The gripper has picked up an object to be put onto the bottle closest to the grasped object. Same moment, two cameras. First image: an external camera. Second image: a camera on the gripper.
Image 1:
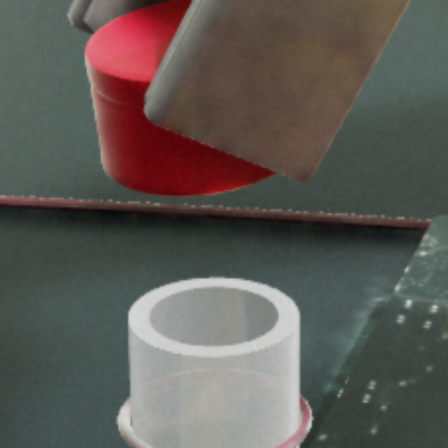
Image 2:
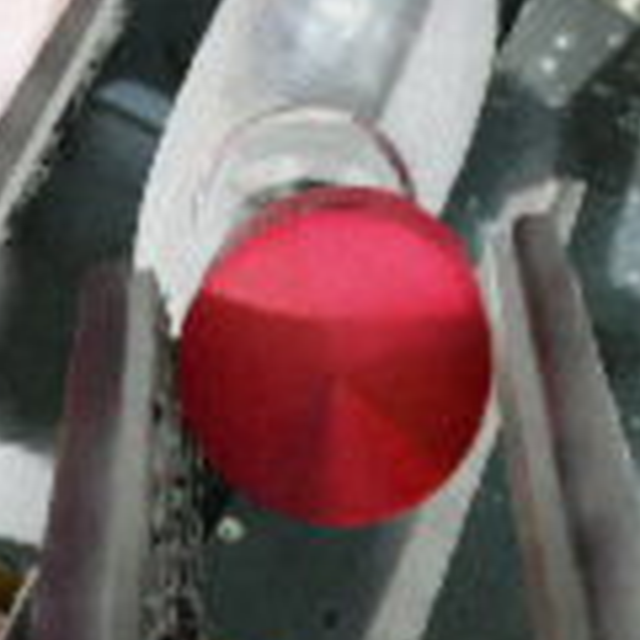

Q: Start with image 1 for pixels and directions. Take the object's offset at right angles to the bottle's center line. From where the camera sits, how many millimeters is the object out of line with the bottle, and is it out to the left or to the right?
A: 0.6 mm, to the left
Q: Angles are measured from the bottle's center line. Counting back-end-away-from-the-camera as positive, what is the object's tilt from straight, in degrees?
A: -2 degrees
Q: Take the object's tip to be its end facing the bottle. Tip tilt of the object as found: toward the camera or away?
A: As found, the tip is tilted 2° away from the camera.
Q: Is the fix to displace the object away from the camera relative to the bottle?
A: No
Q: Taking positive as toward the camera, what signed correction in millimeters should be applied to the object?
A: +4.8 mm
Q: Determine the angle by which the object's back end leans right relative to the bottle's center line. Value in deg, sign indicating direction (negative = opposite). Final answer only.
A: -7
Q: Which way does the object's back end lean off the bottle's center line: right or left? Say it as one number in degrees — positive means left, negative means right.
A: +7
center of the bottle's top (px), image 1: x=214, y=315
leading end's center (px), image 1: x=207, y=147
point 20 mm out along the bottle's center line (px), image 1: x=212, y=191
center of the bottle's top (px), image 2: x=302, y=255
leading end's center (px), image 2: x=341, y=330
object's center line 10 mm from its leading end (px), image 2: x=339, y=352
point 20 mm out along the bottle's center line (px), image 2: x=296, y=312
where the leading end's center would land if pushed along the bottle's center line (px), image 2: x=343, y=258
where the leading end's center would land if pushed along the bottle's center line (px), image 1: x=209, y=301
